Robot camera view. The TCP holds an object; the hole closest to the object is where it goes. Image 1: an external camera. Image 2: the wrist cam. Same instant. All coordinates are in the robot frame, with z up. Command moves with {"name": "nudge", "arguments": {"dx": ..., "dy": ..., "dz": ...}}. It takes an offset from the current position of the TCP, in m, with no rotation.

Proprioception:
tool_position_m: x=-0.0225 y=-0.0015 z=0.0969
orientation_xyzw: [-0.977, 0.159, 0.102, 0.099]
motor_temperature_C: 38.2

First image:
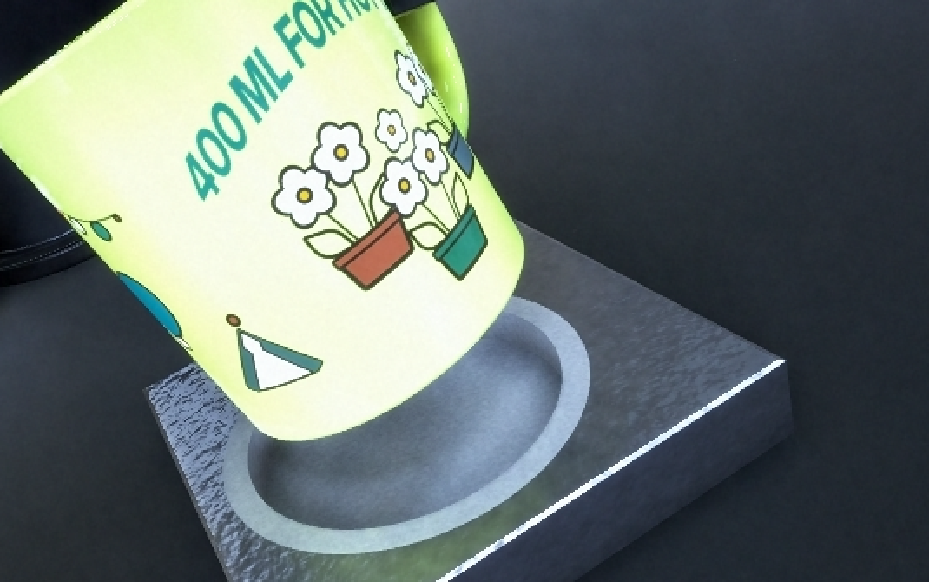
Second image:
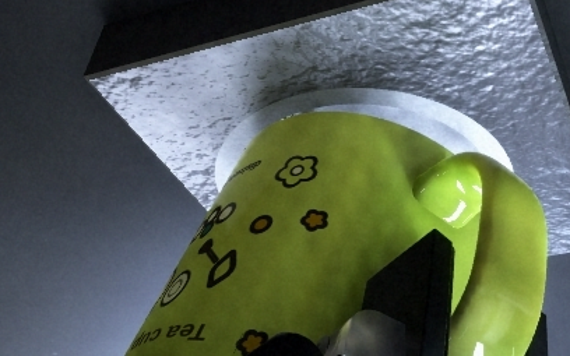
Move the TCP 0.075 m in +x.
{"name": "nudge", "arguments": {"dx": 0.0750, "dy": 0.0000, "dz": 0.0000}}
